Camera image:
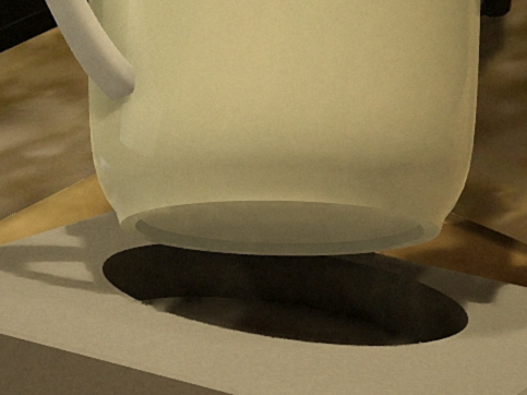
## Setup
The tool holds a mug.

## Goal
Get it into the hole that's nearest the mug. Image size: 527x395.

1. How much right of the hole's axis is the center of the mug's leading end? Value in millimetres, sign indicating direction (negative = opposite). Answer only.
-2.9

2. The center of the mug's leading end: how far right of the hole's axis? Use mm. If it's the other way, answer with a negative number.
-2.9

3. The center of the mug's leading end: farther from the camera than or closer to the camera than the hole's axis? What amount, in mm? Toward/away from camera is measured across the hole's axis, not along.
9.6 mm closer

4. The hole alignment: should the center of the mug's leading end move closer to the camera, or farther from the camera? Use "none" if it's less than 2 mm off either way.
Farther

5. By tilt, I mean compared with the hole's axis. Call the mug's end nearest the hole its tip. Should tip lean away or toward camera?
away

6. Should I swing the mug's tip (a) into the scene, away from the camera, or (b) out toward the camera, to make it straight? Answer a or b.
a
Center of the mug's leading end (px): (279, 230)
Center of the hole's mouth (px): (285, 290)
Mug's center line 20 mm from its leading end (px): (281, 132)
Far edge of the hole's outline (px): (290, 249)
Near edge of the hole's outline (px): (279, 338)
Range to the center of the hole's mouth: 43.8 cm
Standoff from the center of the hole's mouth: 14.5 mm
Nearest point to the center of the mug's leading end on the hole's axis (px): (295, 222)
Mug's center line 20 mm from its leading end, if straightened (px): (294, 132)
